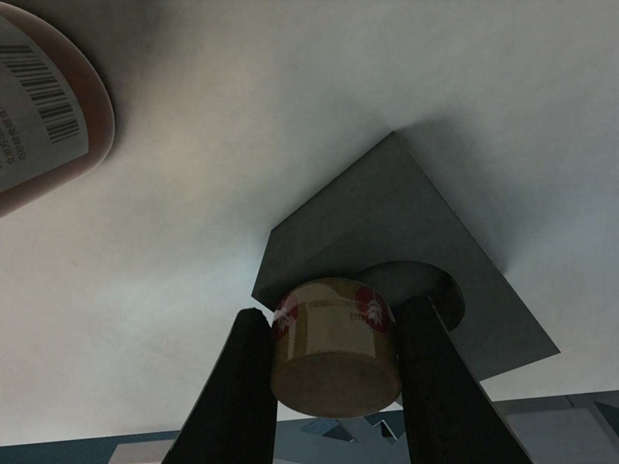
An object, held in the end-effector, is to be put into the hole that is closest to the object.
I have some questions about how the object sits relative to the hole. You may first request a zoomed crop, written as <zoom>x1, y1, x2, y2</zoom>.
<zoom>160, 84, 540, 464</zoom>
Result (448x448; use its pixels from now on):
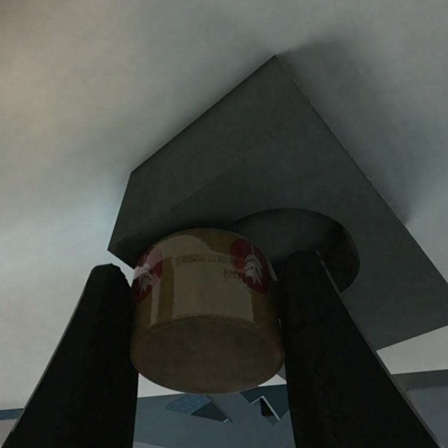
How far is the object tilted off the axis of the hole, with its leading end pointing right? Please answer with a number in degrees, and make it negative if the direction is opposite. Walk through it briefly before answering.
Leading end at [203, 277]
20 mm back along its center line: [205, 354]
If it were straight, that would be at [204, 352]
The difference has a component of 0.6 px right
At about 4.72 px/mm, that's 0.6 / 4.72 = 0.1 mm
Its rear end leans asin(0.1 / 20) = 0° that way
Answer: 0
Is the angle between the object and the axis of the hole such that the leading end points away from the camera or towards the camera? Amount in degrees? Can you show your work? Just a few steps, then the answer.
If it were straight, the object would be seen about 50° from end-on
It's seen about 52° from end-on
Its rear end leans 52 - 50 = 2° away from the camera, so its leading end points towards the camera
Answer: 2° towards
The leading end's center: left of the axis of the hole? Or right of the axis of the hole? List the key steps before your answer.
Leading end at [203, 277], hole at [276, 270]
Gap along the axis ≈ 1.5 mm
Pushed straight in, it lands at [203, 272]
Its miss has a component of 72.9 px left
Scale that way ≈ 3.89 px/mm
Offset = 72.9 / 3.89 = 18.7 mm
Answer: Left
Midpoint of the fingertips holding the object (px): [202, 280]
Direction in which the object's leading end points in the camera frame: [0.04, -0.57, 0.82]
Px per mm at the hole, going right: 4.0
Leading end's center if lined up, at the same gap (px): [277, 274]
